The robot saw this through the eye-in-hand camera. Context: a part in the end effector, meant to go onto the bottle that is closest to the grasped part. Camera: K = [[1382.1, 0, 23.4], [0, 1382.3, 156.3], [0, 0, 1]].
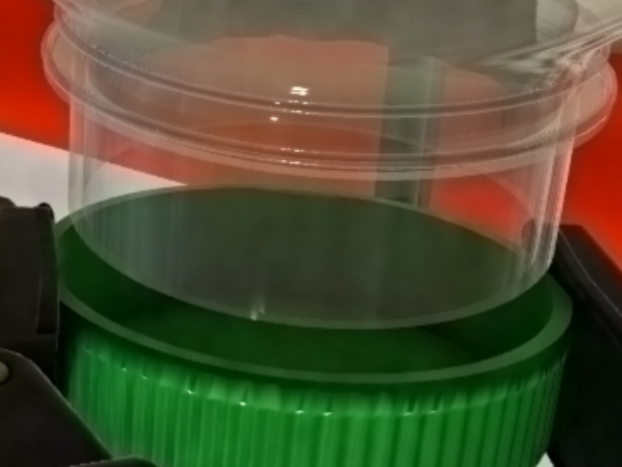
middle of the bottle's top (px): (304, 209)
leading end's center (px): (295, 265)
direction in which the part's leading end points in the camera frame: [0.03, -0.95, -0.30]
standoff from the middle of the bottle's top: 0.0100 m
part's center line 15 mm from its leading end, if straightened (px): (285, 378)
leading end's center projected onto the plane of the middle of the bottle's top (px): (302, 185)

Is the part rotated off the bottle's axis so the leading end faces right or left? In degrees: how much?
0°

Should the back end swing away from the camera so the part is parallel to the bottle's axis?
yes

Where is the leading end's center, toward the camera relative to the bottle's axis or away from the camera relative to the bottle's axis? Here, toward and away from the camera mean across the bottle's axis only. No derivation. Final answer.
away

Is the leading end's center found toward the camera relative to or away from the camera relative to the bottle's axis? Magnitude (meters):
away, 0.0062 m
